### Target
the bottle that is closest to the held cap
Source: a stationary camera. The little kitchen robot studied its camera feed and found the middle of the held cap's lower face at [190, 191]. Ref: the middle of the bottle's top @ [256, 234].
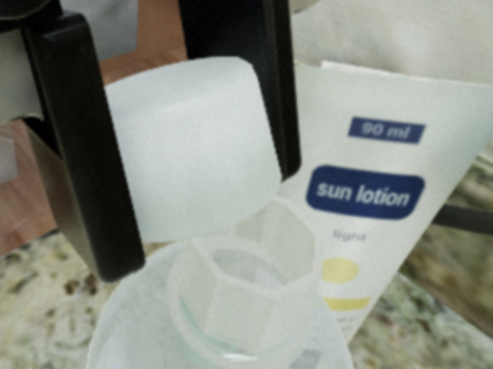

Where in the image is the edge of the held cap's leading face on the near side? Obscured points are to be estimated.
[159, 243]

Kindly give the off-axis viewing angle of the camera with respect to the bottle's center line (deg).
42°

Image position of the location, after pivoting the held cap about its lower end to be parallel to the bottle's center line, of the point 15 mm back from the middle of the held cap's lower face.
[201, 117]

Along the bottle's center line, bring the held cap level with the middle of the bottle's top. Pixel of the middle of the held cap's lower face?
[185, 228]

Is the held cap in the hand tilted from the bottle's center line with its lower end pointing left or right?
Right

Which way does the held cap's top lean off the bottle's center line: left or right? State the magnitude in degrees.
Left, 23°

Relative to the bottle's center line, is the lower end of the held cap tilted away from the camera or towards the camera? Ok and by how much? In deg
Towards, 16°

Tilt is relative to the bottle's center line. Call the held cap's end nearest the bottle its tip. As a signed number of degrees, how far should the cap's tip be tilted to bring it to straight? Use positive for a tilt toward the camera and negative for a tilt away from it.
-16°
